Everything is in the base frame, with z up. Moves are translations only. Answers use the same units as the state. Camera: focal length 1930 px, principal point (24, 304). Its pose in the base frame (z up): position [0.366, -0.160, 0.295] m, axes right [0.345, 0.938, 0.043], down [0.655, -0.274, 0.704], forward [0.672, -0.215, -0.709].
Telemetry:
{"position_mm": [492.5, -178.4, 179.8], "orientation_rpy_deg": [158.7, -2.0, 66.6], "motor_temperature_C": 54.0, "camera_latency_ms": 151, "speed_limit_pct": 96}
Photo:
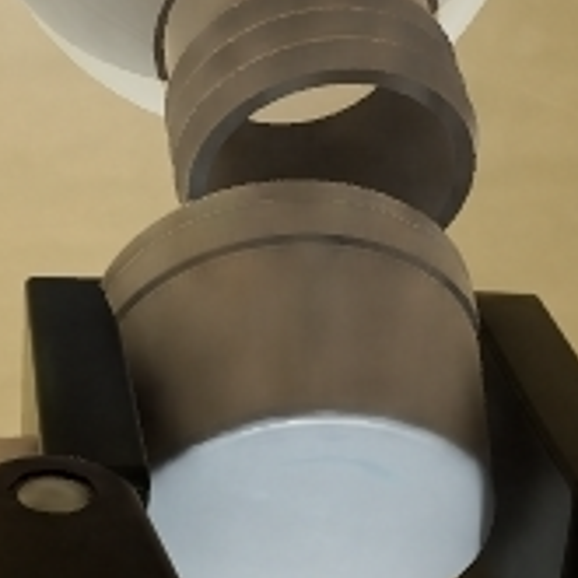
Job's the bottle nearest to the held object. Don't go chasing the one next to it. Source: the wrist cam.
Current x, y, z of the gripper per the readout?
[492.5, -178.4, 179.8]

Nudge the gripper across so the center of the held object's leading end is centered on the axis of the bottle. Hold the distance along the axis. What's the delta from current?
[-5.5, 7.3, 0.0]

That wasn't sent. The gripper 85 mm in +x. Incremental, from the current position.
[85.0, 0.0, 0.0]
